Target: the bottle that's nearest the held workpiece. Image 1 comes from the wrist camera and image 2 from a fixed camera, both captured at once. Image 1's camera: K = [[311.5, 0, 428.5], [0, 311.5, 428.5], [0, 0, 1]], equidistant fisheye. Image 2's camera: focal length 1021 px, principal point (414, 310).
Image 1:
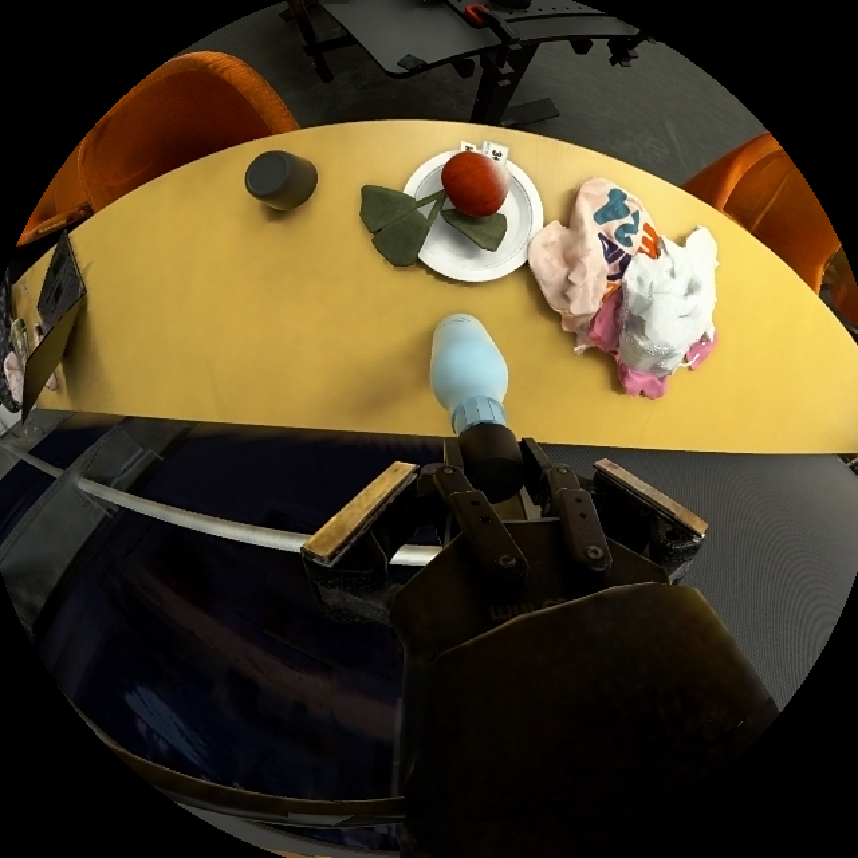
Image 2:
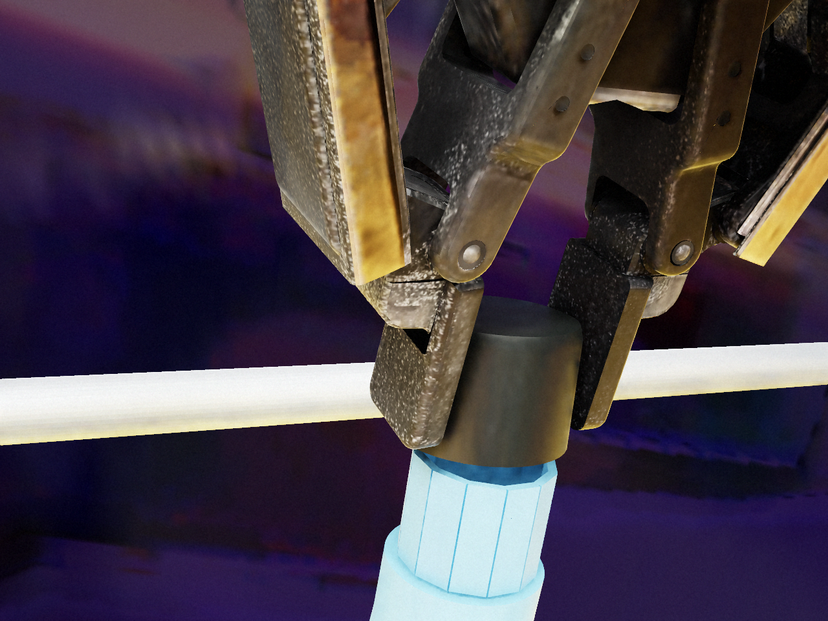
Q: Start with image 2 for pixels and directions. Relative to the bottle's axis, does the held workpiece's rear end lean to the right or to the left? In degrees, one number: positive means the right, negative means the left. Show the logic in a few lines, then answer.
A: Leading end at (480, 435)
20 mm back along its center line: (490, 346)
If it were straight, that would be at (496, 349)
The difference has a component of 6.8 px to the left
At about 4.74 px/mm, that's 6.8 / 4.74 = 1.4 mm
Its rear end leans asin(1.4 / 20) = 4° that way, so its leading end points to the right
Final answer: -4
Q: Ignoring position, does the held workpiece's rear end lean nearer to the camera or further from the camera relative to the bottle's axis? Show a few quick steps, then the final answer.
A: Leading end at (480, 435)
20 mm back along its center line: (490, 346)
If it were straight, that would be at (496, 349)
The difference has a component of 2.5 px further from the camera
At about 1.53 px/mm, that's 2.5 / 1.53 = 1.6 mm
Its rear end leans asin(1.6 / 20) = 5° that way, so its leading end points nearer to the camera
Final answer: further
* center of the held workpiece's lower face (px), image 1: (485, 448)
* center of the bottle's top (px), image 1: (484, 443)
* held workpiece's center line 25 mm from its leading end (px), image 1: (491, 480)
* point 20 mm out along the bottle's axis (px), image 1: (488, 463)
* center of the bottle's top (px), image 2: (484, 453)
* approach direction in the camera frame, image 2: [-0.15, 0.94, 0.30]
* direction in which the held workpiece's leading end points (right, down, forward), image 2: [-0.09, 0.97, 0.22]
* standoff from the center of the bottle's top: 3.7 mm
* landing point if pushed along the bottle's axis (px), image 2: (478, 450)
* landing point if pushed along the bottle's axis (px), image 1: (484, 445)
